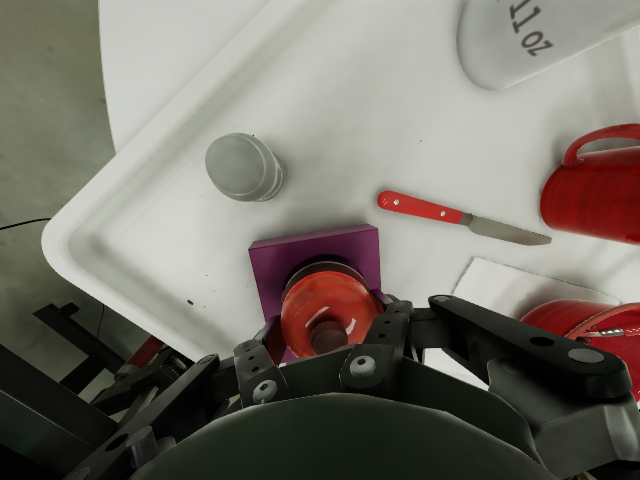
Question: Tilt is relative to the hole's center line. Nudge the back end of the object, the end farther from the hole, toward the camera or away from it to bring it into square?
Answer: Away from it

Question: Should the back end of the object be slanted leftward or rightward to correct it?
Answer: It should be slanted rightward.

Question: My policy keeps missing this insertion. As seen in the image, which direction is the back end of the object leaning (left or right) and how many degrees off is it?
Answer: Left, 5 degrees
